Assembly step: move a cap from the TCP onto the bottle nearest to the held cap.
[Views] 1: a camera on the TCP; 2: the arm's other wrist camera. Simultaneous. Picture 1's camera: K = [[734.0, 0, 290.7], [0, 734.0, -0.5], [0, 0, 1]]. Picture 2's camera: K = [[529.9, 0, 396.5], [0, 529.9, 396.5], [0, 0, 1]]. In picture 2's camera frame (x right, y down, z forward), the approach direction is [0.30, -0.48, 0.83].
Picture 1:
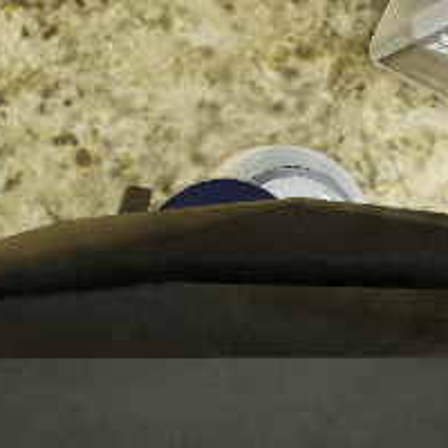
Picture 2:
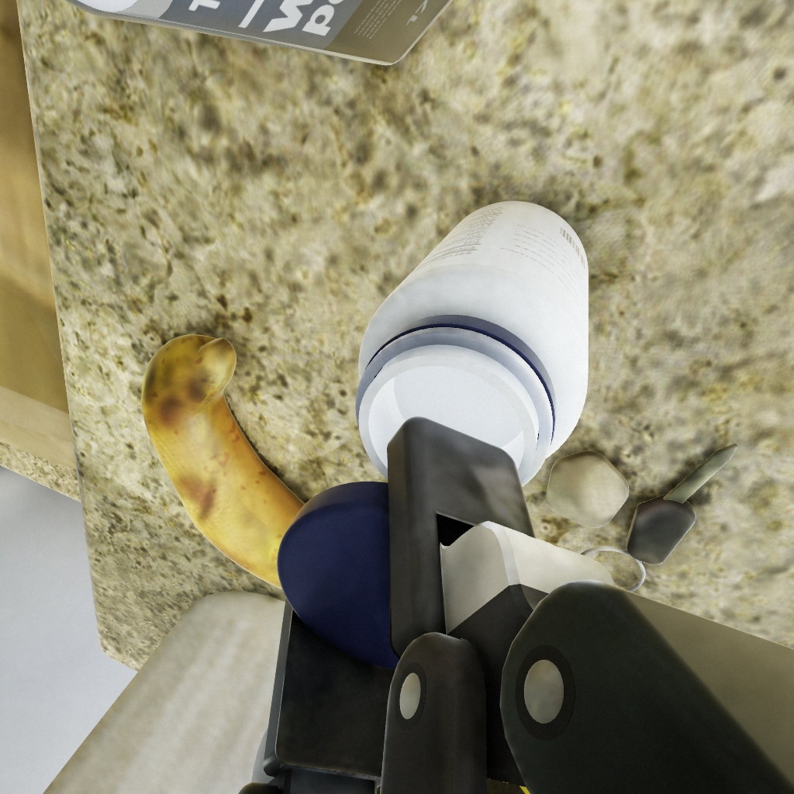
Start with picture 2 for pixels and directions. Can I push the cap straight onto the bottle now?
No. Tilt the cap's back end 2.4° to the left, pivoting on its leading end. Move the cap 0.0189 m toward the viewer. Then slide it straight on.
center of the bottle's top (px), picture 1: (295, 245)
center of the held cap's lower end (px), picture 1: (221, 264)
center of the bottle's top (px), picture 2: (443, 437)
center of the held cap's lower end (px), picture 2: (391, 568)
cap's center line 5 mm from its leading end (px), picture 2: (383, 590)
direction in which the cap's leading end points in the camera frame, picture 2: [0.25, -0.47, 0.85]
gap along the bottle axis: 0.0164 m
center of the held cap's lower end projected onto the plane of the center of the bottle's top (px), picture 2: (416, 508)
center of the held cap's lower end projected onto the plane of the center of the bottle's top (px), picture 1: (220, 254)
